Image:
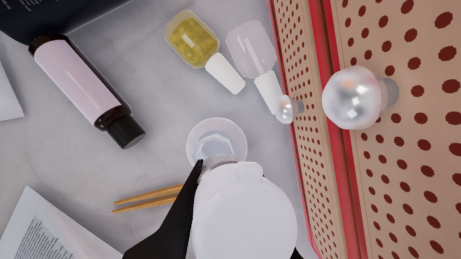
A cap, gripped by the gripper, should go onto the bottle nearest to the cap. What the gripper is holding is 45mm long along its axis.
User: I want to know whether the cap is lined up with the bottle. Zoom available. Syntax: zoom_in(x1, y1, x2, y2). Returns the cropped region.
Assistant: zoom_in(120, 79, 300, 259)
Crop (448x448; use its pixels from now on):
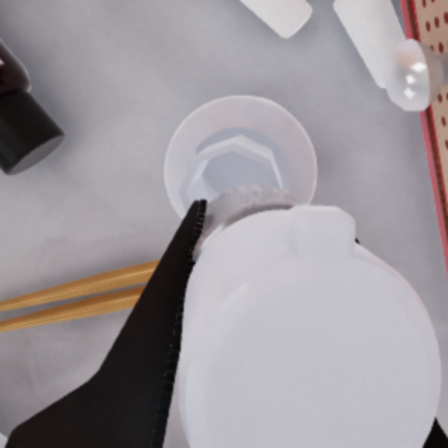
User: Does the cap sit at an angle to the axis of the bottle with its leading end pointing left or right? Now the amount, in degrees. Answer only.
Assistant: 8° left
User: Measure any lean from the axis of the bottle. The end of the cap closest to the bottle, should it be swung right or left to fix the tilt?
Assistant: It should be swung right.
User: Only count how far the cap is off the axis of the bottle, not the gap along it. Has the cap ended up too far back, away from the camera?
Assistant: Yes
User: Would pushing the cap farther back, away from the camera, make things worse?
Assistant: Yes
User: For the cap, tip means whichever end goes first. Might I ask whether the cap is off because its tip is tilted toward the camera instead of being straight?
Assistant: No
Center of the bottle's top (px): [231, 195]
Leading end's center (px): [254, 252]
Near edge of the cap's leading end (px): [269, 185]
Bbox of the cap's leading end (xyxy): [184, 183, 320, 321]
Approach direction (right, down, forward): [-0.01, -0.06, 1.00]
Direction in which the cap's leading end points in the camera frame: [-0.17, 0.01, 0.99]
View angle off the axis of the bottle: 13°
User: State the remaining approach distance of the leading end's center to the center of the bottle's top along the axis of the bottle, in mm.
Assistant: Unclear when looking along the axis: probably 2 to 13 mm. A look from the side would help.
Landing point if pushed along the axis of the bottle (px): [255, 243]
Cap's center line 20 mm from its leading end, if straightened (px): [248, 301]
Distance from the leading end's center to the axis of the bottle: 10.5 mm
